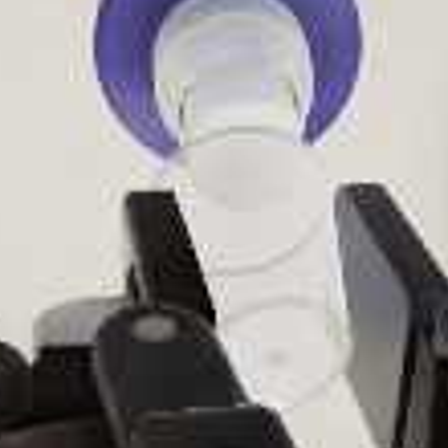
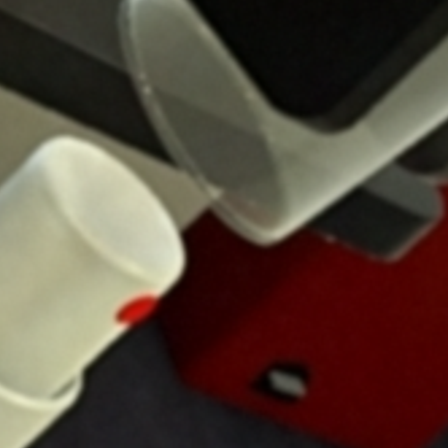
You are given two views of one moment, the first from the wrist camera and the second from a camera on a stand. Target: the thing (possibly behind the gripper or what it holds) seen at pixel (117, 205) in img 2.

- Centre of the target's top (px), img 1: [245, 160]
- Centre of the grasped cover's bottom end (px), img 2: [205, 115]
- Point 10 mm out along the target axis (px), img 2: [189, 135]
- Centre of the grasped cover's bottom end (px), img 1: [238, 202]
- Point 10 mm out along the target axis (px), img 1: [250, 189]
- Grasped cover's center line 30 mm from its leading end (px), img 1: [274, 350]
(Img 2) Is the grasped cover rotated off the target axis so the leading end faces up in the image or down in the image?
Up
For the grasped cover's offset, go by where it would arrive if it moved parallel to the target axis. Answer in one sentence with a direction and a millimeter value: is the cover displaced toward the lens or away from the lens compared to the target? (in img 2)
It is displaced 1.8 mm toward the lens.
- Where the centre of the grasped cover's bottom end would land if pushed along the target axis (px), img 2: [109, 208]
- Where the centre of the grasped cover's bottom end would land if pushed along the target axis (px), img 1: [234, 164]
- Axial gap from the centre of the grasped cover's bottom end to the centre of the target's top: 13.1 mm
